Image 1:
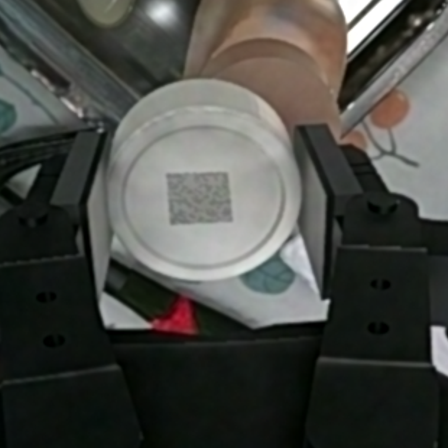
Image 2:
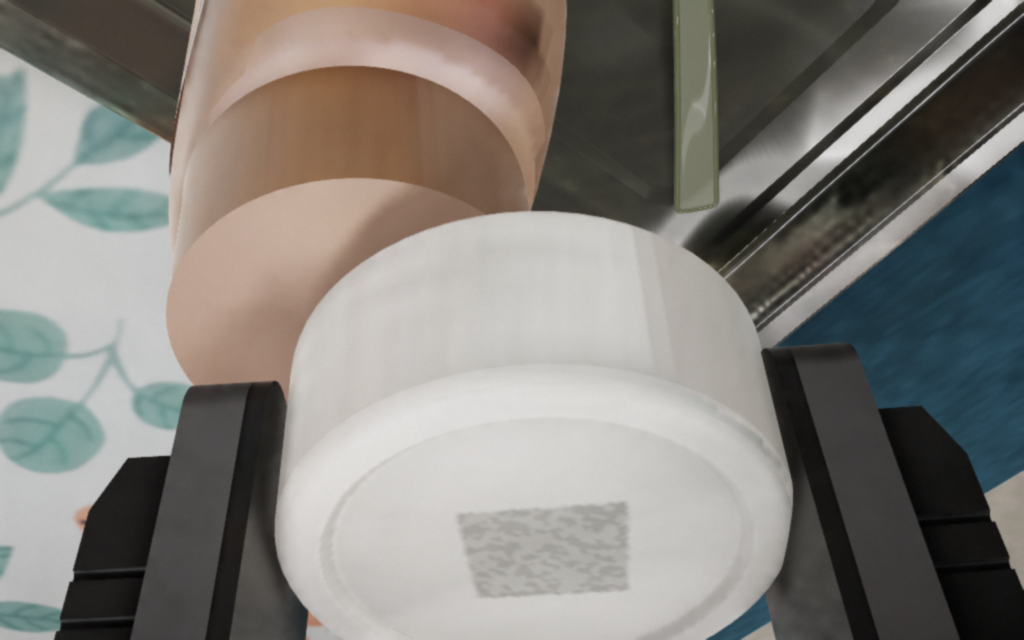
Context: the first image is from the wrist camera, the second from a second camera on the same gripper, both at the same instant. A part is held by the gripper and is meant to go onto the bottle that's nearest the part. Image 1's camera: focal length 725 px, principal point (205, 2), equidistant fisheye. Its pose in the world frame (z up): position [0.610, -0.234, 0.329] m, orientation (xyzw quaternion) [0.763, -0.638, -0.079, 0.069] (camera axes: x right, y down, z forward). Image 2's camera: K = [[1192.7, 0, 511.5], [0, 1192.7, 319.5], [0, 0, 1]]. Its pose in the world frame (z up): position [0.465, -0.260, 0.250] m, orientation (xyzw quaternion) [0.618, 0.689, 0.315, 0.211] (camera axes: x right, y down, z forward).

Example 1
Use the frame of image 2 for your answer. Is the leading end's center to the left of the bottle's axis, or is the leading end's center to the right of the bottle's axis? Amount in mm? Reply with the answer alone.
right, 15.0 mm
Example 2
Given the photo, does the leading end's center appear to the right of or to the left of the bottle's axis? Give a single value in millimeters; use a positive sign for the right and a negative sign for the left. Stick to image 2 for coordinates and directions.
15.0
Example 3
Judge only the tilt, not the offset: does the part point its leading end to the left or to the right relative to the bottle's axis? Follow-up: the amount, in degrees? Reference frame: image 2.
right, 3.5°
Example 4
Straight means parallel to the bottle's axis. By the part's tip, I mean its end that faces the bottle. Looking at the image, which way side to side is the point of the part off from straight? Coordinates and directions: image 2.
Right
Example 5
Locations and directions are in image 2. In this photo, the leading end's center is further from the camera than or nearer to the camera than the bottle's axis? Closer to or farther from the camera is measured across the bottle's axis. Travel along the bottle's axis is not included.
nearer
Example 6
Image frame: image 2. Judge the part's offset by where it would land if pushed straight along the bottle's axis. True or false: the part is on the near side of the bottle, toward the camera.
True
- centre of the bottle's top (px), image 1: (265, 130)
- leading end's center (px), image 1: (201, 164)
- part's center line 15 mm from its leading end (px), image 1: (203, 194)
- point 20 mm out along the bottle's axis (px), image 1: (270, 165)
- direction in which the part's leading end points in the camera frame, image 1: [-0.03, -0.21, 0.98]
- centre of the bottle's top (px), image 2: (360, 329)
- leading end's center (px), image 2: (527, 390)
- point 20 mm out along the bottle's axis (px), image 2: (361, 492)
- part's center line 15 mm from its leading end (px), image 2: (535, 528)
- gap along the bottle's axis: 12.9 mm
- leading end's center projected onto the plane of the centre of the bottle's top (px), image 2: (512, 291)
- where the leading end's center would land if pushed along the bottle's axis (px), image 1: (203, 142)
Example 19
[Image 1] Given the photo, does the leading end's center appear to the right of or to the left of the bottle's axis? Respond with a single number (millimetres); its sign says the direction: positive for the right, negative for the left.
-15.2
